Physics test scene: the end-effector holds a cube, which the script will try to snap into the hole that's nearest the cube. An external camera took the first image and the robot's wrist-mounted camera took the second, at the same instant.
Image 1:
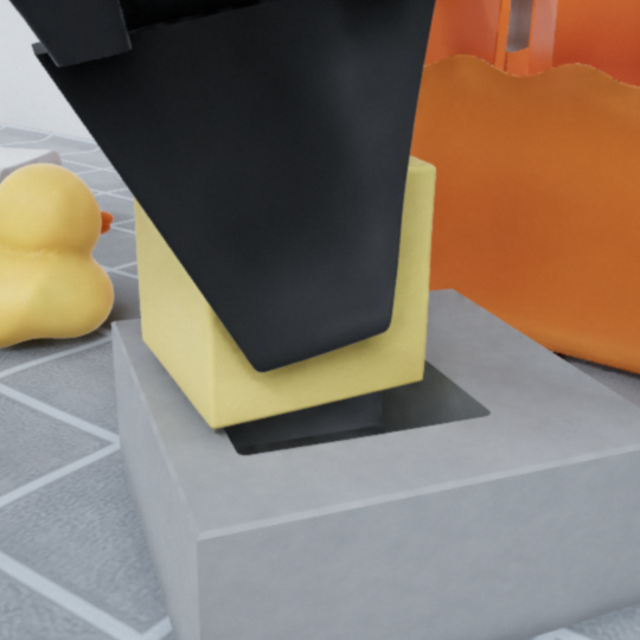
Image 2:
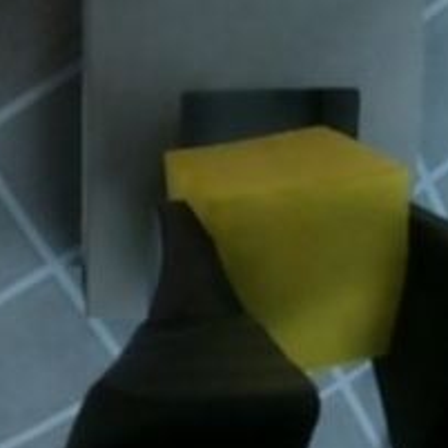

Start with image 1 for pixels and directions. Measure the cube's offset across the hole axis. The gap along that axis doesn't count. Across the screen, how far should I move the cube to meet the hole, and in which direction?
8.1 mm to the right

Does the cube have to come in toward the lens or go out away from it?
in

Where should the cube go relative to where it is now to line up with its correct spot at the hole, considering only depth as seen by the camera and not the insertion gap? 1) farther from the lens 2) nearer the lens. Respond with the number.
2

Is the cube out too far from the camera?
Yes

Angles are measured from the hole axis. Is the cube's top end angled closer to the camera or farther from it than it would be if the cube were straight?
It's angled closer to the camera.

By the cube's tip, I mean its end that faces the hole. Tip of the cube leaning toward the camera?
No

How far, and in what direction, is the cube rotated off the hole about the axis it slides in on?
7 degrees counterclockwise

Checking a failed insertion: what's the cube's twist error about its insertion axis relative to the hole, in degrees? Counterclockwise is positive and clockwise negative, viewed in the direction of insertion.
7°

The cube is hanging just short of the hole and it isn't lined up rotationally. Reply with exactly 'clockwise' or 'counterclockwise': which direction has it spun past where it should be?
counterclockwise
